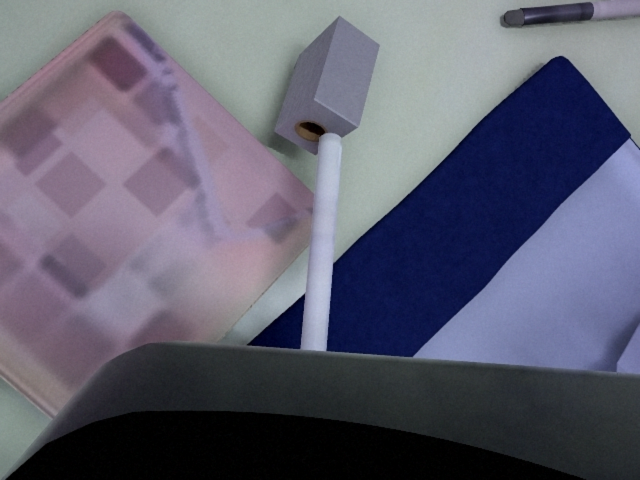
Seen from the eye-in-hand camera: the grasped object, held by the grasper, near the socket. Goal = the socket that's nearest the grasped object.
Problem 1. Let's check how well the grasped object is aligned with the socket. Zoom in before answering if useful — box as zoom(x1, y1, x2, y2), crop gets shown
zoom(260, 60, 410, 210)
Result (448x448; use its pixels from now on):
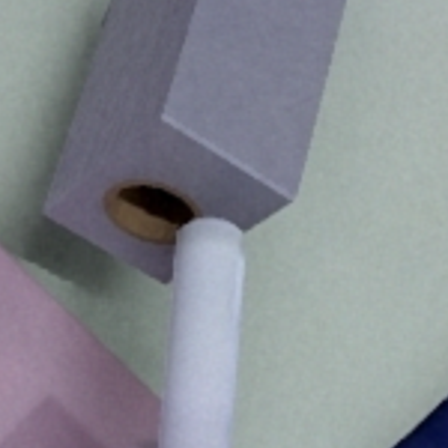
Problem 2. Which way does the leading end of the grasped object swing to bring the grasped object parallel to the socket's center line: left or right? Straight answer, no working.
right
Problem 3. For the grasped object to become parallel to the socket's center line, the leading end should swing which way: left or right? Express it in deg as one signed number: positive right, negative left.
10
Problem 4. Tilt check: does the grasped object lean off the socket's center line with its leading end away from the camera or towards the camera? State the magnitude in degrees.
9° towards
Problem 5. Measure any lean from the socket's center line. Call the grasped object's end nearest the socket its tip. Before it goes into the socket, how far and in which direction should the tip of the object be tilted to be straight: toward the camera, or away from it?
9° away from the camera
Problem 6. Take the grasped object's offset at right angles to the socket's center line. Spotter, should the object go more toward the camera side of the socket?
No
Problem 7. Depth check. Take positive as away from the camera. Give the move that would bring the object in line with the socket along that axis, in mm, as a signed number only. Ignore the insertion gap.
+4.7
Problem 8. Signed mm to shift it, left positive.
6.5 mm
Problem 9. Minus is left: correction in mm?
-6.5 mm
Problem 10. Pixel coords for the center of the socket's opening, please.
(153, 213)
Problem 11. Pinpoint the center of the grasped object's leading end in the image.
(212, 227)
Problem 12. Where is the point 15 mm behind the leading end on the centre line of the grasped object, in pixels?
(201, 361)
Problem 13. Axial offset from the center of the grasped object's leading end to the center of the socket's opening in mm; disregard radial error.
2.8 mm
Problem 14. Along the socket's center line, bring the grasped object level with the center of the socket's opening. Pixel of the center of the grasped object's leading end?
(218, 205)
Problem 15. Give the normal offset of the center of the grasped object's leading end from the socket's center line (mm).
8.0
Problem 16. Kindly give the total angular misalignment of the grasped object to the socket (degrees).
13
